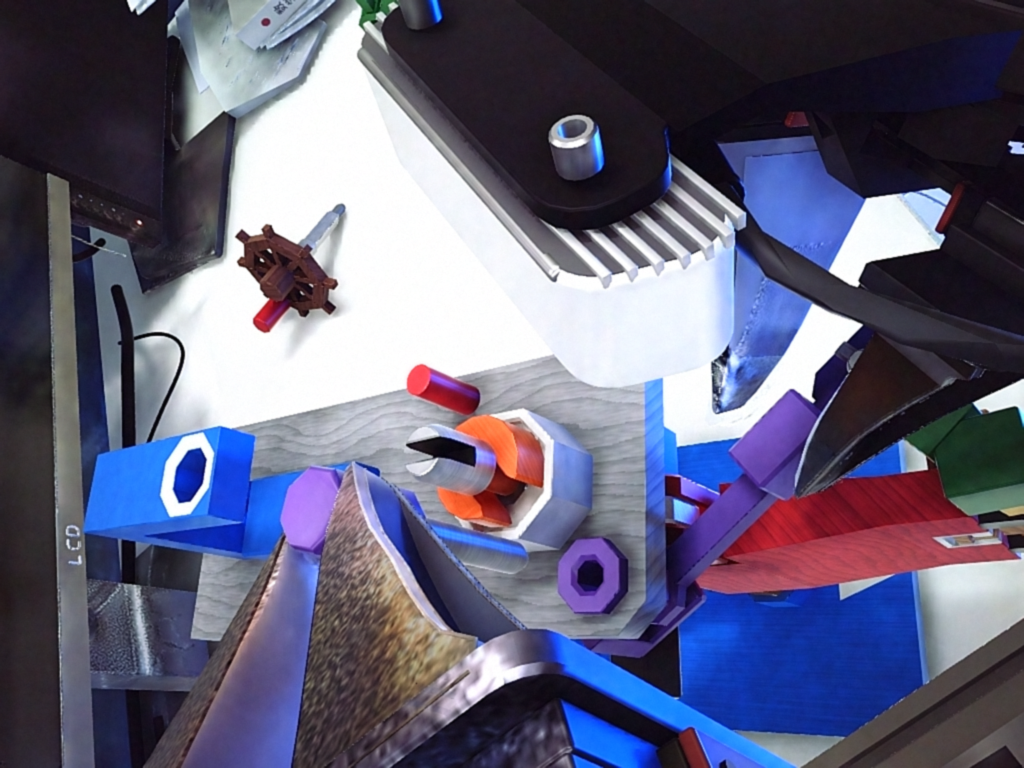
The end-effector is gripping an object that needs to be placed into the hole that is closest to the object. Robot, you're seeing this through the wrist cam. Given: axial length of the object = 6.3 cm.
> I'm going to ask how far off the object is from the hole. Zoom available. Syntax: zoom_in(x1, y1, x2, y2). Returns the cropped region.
zoom_in(390, 480, 650, 740)
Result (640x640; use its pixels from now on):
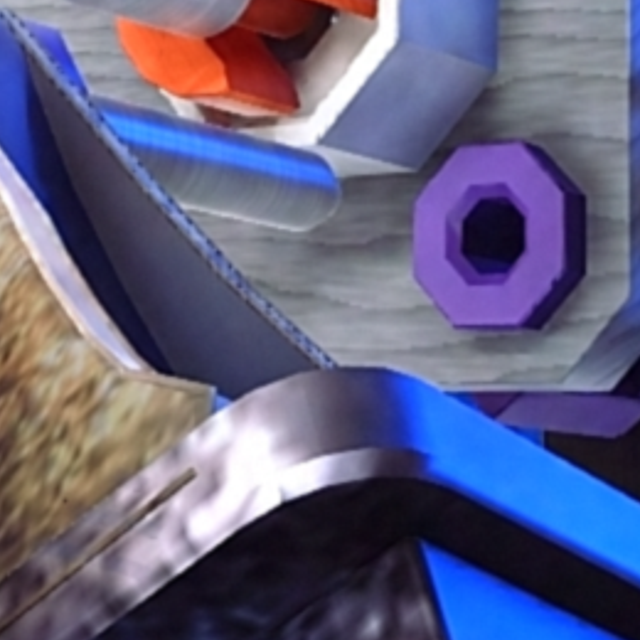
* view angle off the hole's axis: 34°

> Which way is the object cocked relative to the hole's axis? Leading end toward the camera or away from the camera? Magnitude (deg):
away, 4°

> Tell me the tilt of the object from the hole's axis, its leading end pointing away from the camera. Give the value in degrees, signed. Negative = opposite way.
4
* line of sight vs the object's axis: 34°
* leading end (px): (323, 196)
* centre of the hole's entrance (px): (486, 234)
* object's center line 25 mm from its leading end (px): (151, 154)
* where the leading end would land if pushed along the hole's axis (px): (505, 238)

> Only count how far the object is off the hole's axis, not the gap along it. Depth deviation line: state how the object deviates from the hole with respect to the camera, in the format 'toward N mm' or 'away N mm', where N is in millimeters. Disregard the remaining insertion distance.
toward 2 mm

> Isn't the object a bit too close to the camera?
Yes
